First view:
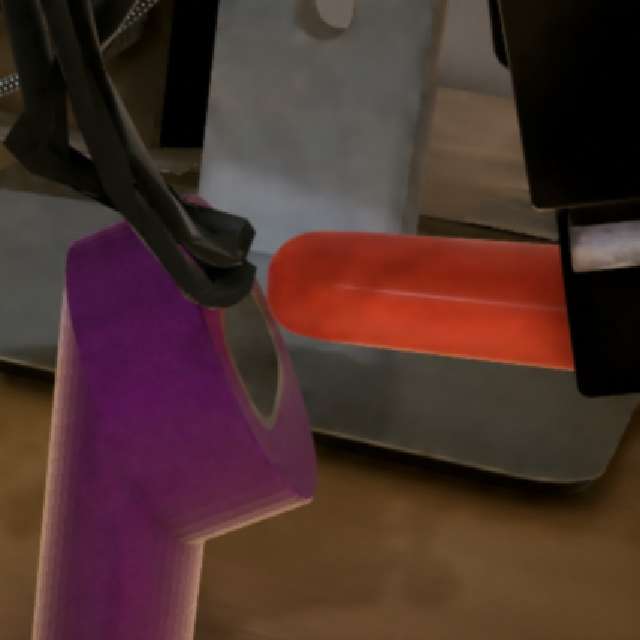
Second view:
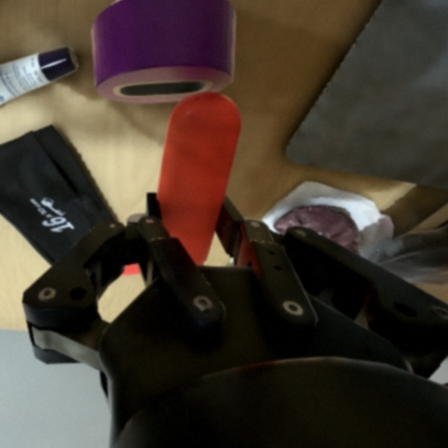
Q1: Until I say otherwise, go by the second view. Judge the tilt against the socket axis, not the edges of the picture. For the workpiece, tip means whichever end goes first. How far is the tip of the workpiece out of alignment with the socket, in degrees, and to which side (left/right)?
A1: 8 degrees, right
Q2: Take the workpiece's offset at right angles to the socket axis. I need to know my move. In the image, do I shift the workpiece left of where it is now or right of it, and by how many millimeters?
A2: Left of it, 23 mm
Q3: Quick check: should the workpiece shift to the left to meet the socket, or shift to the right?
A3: It should shift to the left.
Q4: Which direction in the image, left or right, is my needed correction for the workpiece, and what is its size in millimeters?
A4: Left, 23 mm
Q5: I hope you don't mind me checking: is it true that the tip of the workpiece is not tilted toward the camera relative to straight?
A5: No
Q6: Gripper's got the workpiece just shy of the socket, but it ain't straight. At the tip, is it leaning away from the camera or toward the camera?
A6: Toward
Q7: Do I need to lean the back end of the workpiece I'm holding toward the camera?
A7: Yes.
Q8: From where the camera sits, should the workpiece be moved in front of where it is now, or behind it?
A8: behind
